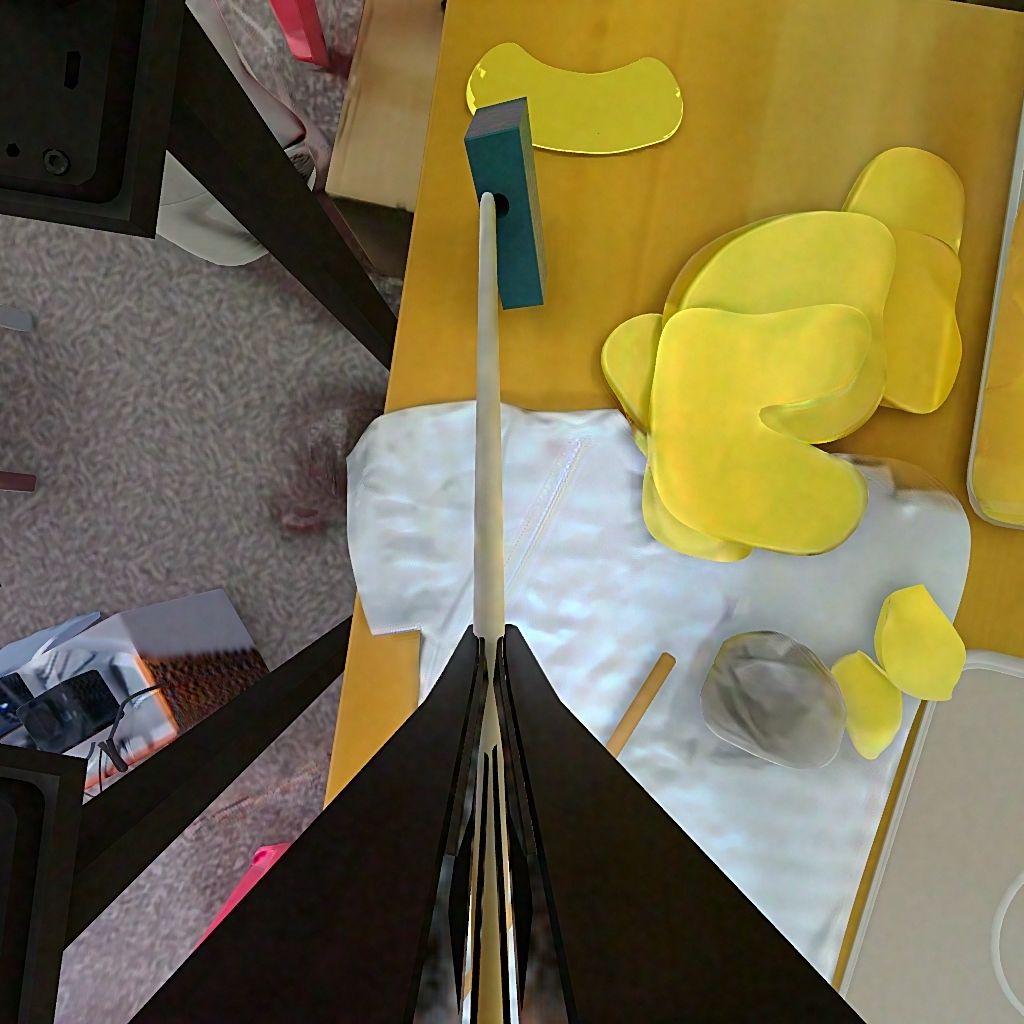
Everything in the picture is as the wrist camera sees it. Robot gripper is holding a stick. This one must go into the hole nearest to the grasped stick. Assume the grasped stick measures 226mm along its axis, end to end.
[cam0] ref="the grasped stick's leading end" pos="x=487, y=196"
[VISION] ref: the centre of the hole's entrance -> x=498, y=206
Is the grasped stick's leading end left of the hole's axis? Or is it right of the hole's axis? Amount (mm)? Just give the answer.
4.3 mm left
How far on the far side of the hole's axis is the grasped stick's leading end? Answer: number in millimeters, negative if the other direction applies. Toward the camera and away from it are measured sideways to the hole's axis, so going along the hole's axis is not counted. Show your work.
Leading end at x=487, y=196, hole at x=498, y=206
Gap along the axis ≈ 6.4 mm
Pushed straight in, it lands at x=490, y=187
Its miss has a component of 13.4 px closer to the camera
Scale that way ≈ 3.33 px/mm
Offset = 13.4 / 3.33 = 4.0 mm
Answer: -4.0
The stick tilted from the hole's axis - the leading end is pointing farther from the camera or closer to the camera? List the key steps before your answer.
If it were straight, the stick would be seen about 23° from end-on
It's seen about 35° from end-on
Its rear end leans 35 - 23 = 12° farther from the camera, so its leading end points closer to the camera
Answer: closer
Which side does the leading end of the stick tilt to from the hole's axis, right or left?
left
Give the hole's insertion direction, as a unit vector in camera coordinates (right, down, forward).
[0.10, -0.86, 0.50]
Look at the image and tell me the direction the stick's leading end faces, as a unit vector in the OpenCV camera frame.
[-0.02, -0.96, 0.27]
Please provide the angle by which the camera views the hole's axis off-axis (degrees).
23
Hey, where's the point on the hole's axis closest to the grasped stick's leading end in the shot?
x=496, y=215
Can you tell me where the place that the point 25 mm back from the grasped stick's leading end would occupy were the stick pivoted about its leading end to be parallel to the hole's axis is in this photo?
x=476, y=234
